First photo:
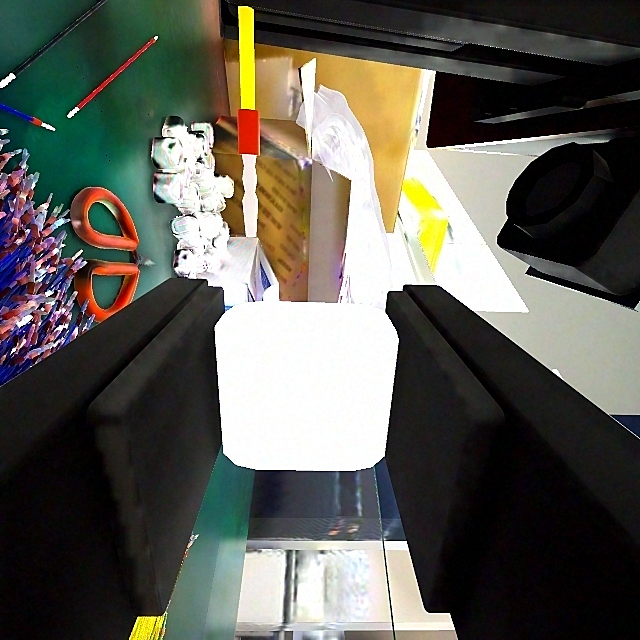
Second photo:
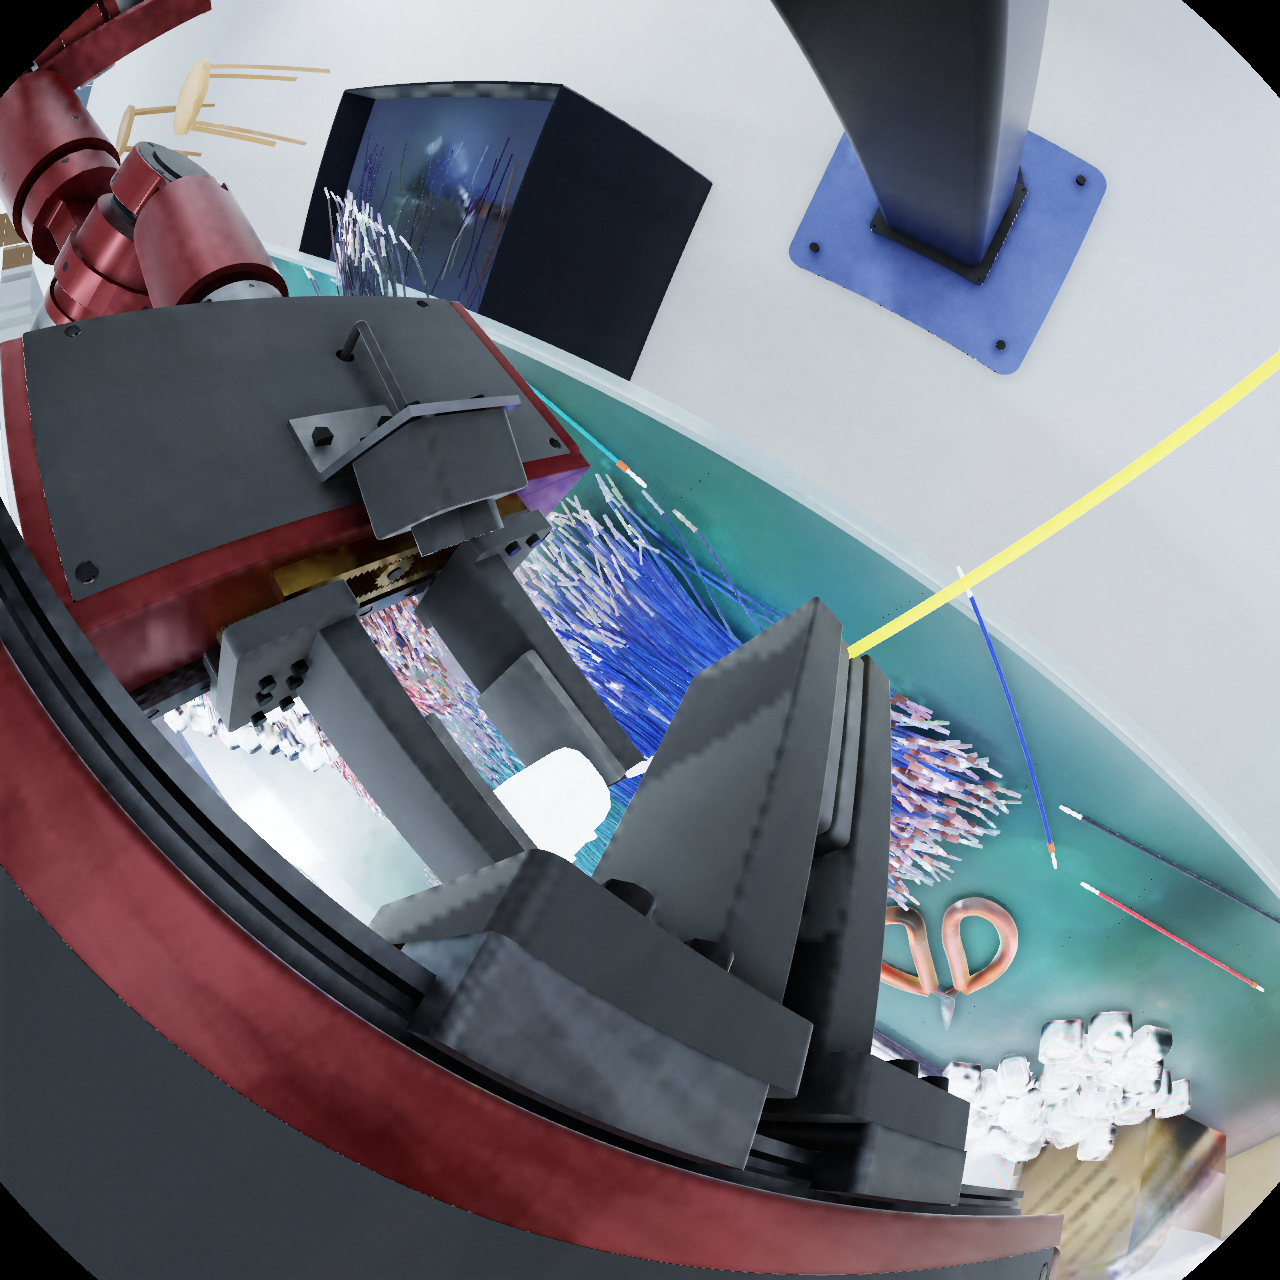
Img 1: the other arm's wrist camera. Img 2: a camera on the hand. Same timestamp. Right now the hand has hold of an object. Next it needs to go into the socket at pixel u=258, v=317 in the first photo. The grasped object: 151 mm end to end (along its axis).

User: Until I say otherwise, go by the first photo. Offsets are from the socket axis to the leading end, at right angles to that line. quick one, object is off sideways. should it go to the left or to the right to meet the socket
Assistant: to the right
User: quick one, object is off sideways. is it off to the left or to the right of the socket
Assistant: to the left
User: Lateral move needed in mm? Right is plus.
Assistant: 1 mm
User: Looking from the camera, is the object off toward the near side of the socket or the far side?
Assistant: Far side
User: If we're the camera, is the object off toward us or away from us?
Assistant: away from us
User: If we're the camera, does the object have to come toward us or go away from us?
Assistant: toward us
